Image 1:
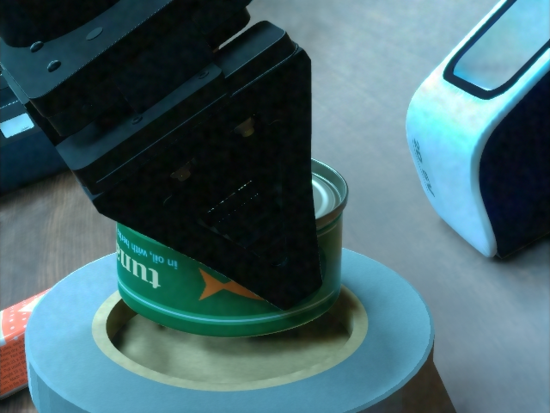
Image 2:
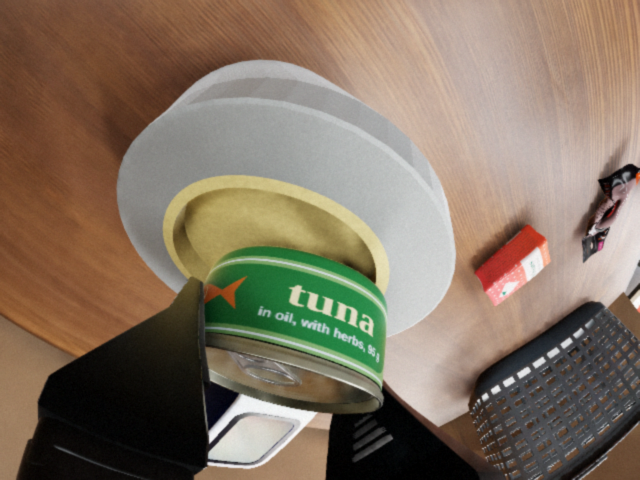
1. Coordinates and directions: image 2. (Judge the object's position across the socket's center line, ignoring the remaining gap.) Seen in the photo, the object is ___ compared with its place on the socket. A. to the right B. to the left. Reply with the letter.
A

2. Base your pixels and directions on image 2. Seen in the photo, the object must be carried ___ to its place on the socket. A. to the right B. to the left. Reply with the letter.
B

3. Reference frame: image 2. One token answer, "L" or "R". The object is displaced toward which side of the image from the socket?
R

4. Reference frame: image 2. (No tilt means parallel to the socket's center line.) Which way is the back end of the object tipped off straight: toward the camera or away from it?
The back end is tipped away from the camera.

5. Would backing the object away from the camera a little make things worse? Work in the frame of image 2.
Yes
